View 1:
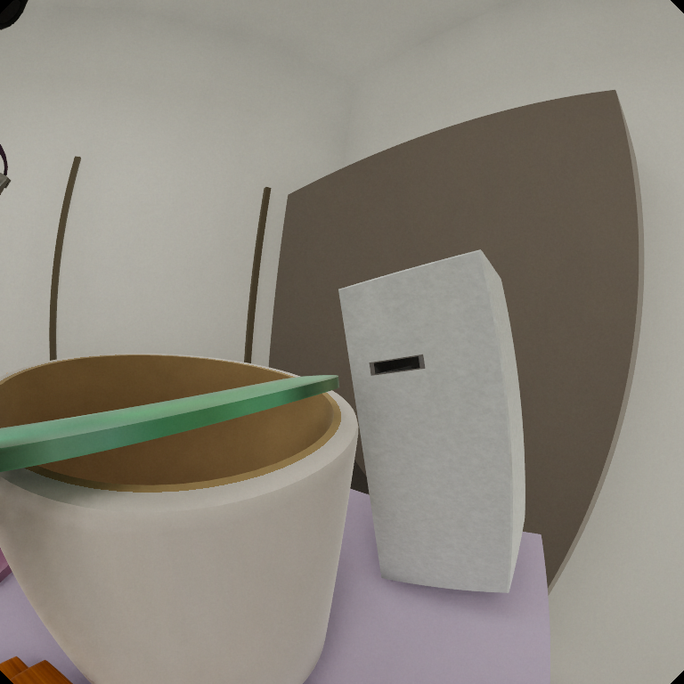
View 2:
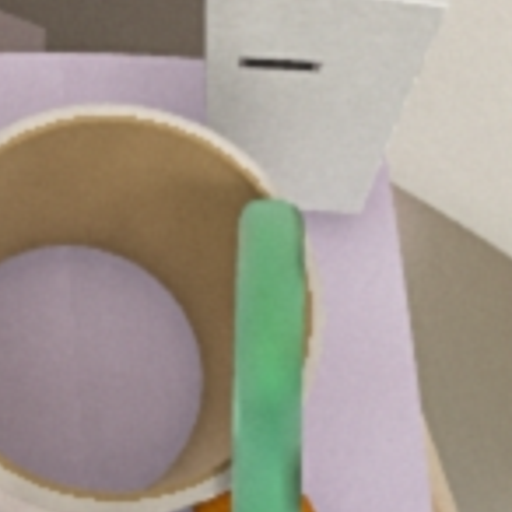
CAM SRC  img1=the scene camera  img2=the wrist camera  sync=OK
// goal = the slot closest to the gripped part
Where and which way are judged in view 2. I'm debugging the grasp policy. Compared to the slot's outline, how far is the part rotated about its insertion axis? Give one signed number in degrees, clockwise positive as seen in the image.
4°
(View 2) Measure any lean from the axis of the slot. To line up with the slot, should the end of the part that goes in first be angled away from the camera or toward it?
away
